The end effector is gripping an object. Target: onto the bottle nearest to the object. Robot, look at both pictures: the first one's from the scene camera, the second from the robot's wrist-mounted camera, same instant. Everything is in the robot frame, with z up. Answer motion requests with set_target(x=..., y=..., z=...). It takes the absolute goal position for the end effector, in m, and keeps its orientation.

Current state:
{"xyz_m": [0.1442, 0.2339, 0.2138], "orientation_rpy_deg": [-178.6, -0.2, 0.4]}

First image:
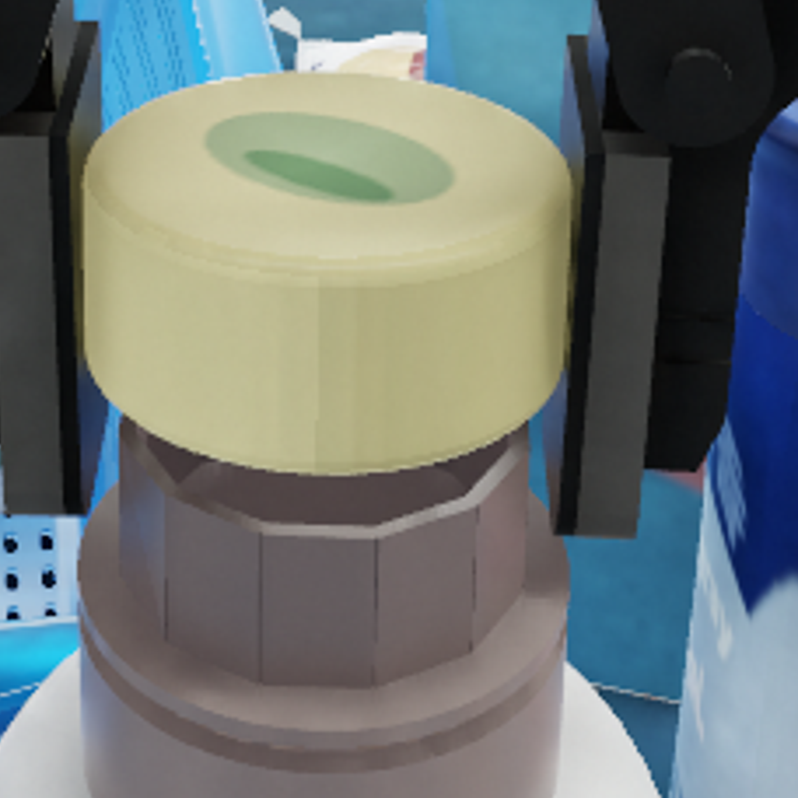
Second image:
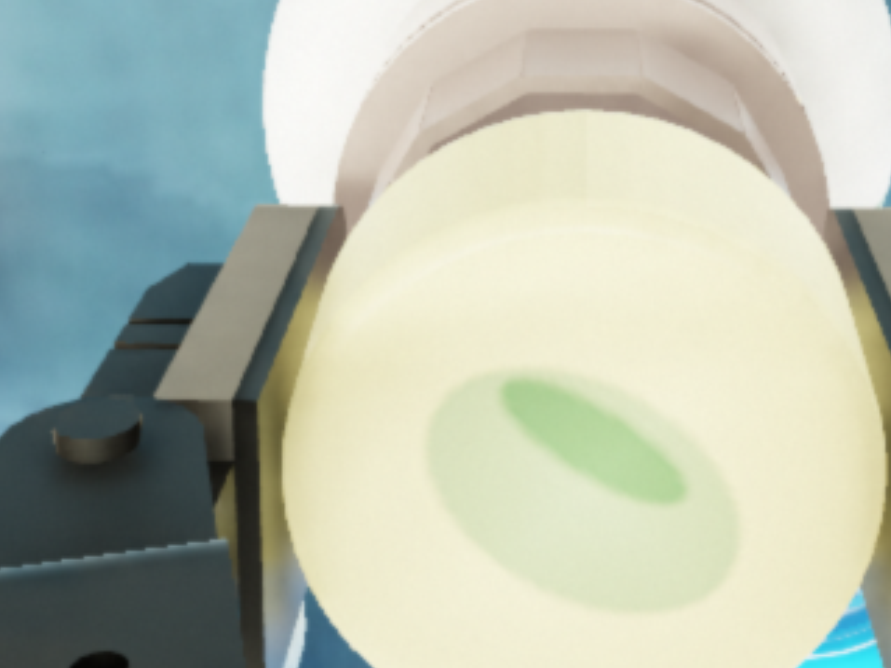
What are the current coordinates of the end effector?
[0.1442, 0.2339, 0.2138]

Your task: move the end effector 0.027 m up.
set_target(x=0.1442, y=0.2339, z=0.2408)
